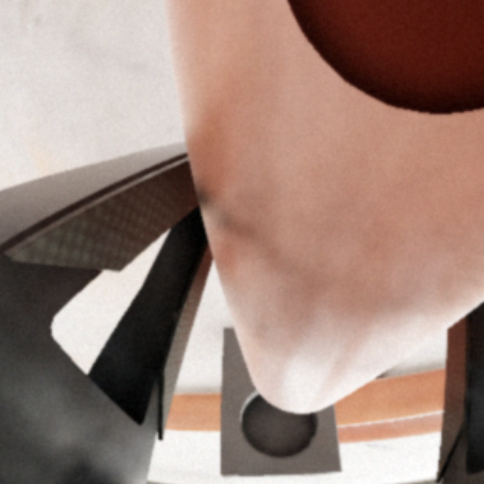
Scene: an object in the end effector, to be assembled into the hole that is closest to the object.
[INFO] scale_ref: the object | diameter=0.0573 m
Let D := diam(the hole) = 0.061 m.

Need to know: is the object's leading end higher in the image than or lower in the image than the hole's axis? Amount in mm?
10.8 mm higher
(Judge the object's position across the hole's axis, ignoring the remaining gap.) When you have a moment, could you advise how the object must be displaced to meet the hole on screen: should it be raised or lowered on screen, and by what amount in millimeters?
Lowered, 10.8 mm
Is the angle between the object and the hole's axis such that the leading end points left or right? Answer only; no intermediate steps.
right
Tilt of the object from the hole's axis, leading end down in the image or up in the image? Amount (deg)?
10 degrees up
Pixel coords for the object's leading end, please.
(301, 361)
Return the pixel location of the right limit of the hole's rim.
(317, 422)
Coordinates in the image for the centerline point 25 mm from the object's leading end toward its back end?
(305, 350)
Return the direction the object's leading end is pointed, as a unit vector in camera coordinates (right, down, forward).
[-0.13, 0.50, 0.86]
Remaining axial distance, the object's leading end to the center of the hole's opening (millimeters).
Can't tell exactly from nearly end-on: roughly 79 to 108 mm. A side view would settle it.
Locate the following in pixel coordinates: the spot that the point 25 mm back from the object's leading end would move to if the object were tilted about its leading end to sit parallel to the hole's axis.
(307, 341)
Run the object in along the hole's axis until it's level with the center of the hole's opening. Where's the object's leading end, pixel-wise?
(285, 407)
